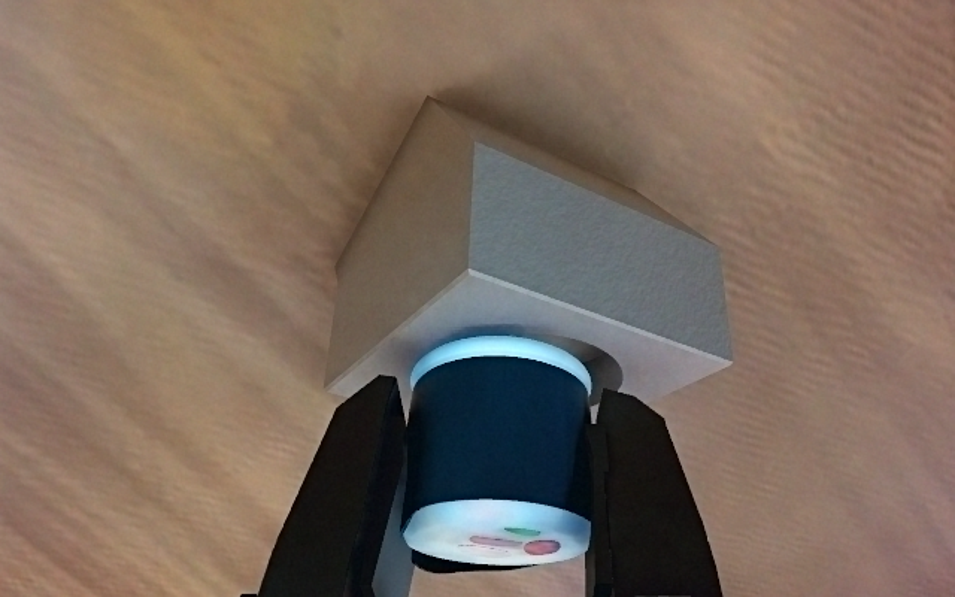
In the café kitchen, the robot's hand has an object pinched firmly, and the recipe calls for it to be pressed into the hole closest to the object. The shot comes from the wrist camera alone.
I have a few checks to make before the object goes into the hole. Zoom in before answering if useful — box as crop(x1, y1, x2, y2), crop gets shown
crop(290, 187, 700, 597)
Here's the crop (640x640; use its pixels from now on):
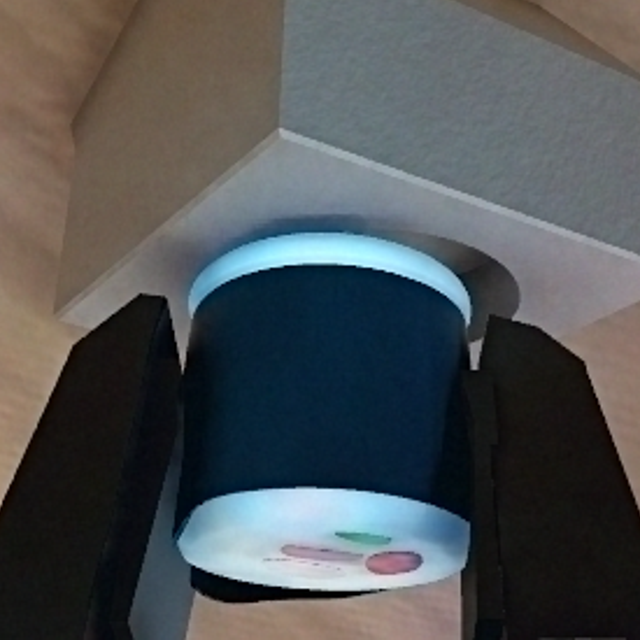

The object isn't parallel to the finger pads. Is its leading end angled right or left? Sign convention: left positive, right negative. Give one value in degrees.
-1

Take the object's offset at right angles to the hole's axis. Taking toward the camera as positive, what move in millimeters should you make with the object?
-6.5 mm

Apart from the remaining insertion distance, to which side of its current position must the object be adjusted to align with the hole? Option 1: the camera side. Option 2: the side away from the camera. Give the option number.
2

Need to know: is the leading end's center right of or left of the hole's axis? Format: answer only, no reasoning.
Left

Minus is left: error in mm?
-5.7 mm

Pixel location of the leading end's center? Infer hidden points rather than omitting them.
[330, 294]

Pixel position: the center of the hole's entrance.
[379, 298]

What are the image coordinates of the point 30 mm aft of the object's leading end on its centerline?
[323, 561]

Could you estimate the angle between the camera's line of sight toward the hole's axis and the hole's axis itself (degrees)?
66 deg

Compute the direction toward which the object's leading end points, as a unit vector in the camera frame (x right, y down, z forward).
[0.04, -0.87, 0.49]

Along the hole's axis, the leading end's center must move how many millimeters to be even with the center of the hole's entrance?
2.6 mm

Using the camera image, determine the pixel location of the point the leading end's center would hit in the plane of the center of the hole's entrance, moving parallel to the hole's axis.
[331, 274]

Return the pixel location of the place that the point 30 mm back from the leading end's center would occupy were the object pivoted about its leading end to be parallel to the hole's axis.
[323, 561]
